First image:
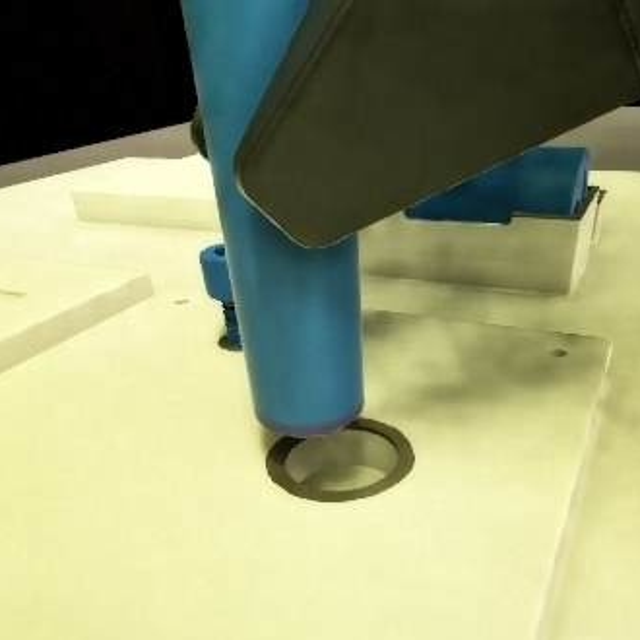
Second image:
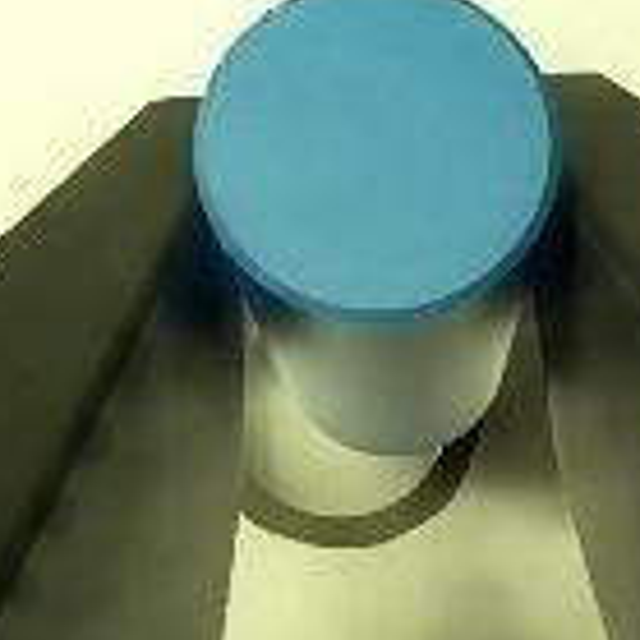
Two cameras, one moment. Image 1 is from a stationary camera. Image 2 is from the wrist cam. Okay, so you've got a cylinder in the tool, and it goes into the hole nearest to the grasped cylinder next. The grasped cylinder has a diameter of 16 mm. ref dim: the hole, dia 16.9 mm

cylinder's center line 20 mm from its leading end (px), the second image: (385, 283)
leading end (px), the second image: (389, 343)
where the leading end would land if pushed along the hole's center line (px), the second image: (385, 360)
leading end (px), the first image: (309, 406)
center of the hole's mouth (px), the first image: (341, 455)
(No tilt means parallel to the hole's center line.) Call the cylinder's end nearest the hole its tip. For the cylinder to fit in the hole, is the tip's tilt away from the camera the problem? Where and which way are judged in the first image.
Yes
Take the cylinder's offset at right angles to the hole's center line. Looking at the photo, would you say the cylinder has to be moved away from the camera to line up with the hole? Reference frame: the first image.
No
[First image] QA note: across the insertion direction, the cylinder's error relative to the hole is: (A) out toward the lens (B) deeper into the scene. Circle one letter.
B
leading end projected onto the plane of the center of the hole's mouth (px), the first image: (314, 447)
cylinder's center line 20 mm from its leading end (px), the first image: (295, 271)
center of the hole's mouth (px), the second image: (335, 399)
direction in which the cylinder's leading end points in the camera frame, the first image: [0.03, 0.78, 0.63]
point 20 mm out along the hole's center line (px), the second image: (338, 353)
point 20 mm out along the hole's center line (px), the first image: (330, 329)
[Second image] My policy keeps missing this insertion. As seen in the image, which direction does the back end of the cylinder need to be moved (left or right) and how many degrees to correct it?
Right, 3 degrees
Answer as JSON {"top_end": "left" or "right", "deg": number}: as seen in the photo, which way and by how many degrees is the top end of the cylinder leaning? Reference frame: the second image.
{"top_end": "left", "deg": 3}
